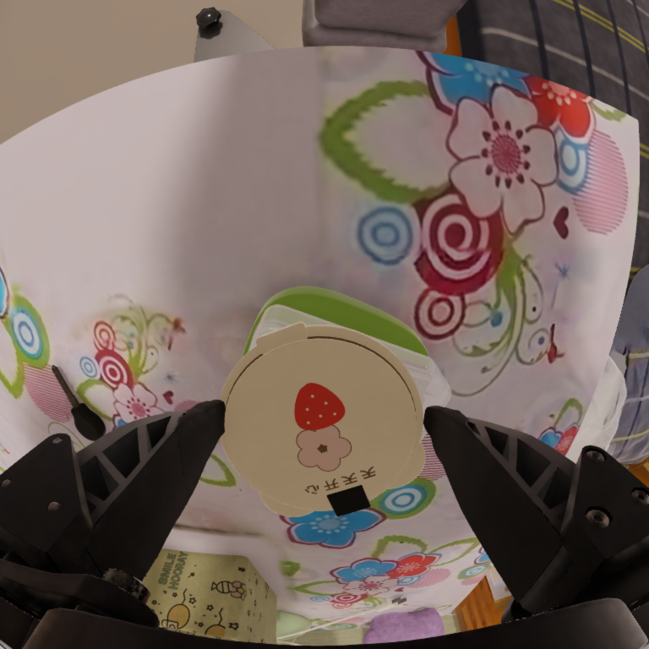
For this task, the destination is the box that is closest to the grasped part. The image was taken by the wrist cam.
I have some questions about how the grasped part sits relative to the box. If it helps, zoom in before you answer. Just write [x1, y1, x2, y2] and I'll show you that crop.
[80, 249, 480, 649]
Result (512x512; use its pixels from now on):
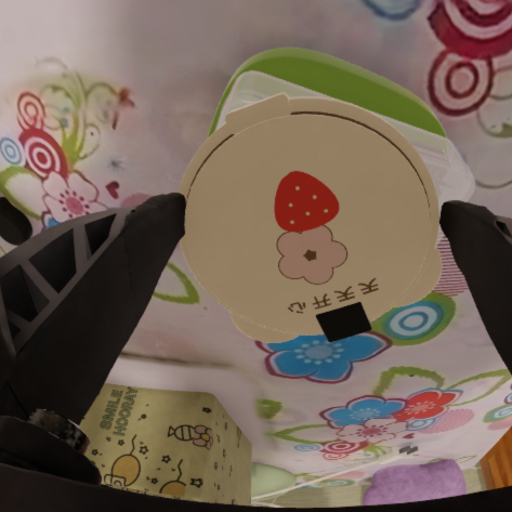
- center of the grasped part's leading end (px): (311, 234)
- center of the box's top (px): (333, 209)
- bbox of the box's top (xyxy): [185, 89, 485, 287]
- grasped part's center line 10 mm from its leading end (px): (312, 250)
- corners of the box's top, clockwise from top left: (228, 89), (485, 178), (406, 287), (185, 229)
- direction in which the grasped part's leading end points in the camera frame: [-0.01, -0.15, 0.99]
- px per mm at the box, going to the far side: 2.3
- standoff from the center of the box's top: 12.3 mm
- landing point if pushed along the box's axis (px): (311, 210)
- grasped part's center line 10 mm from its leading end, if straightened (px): (312, 257)
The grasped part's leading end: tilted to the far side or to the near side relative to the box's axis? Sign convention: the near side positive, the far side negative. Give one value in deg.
-15
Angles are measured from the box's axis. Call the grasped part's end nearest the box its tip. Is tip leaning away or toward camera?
away
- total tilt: 15°
